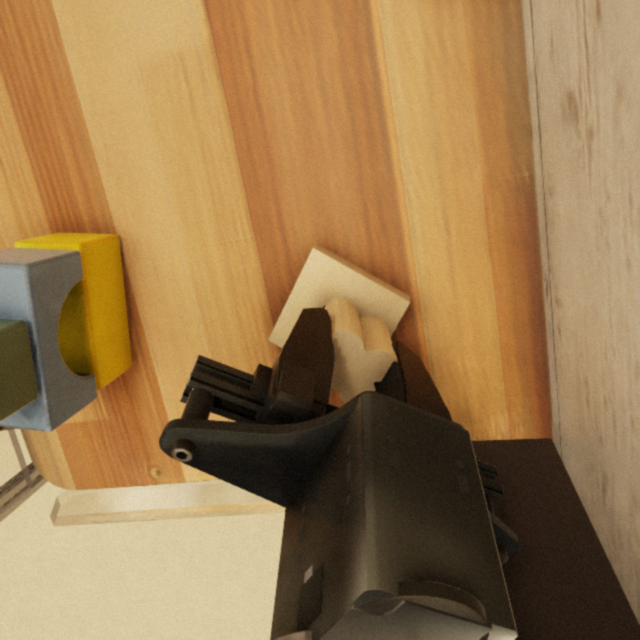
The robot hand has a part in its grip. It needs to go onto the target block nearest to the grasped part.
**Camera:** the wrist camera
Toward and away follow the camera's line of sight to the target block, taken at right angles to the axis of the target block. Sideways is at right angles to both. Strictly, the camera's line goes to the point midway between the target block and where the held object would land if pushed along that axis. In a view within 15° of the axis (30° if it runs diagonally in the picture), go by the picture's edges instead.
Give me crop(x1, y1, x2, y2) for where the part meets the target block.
crop(180, 180, 510, 510)
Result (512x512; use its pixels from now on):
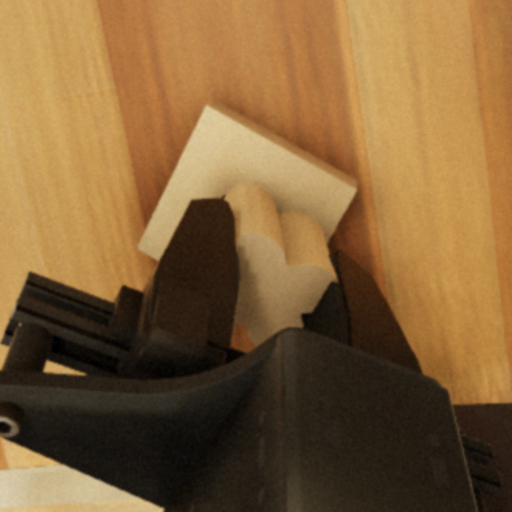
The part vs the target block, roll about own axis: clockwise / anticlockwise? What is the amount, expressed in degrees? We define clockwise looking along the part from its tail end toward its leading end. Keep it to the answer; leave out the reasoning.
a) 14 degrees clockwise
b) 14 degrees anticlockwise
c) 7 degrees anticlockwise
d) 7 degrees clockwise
d
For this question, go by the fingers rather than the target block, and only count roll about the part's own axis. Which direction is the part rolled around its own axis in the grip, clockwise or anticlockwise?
Clockwise
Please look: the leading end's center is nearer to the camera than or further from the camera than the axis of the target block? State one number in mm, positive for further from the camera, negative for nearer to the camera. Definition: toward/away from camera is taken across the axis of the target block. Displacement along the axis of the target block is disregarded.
1
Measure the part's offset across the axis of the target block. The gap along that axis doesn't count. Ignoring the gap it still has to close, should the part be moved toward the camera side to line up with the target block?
Yes
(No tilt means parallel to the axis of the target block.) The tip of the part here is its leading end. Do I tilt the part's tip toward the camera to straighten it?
No.
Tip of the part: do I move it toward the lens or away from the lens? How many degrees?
Away from the lens, 4°
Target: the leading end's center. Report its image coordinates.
(257, 240)
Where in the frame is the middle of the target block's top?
(243, 221)
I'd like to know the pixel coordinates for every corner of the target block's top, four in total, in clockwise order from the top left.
(205, 104), (361, 187), (278, 330), (133, 253)
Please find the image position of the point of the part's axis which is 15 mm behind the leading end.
(262, 270)
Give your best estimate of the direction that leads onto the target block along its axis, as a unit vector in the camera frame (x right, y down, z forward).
[0.18, -0.28, 0.94]
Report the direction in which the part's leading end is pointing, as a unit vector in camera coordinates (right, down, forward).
[-0.03, -0.44, 0.90]
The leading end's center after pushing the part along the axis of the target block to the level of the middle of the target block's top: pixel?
(260, 233)
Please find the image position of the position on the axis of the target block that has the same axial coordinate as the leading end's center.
(239, 227)
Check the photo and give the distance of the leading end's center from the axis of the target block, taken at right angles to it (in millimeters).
5 mm
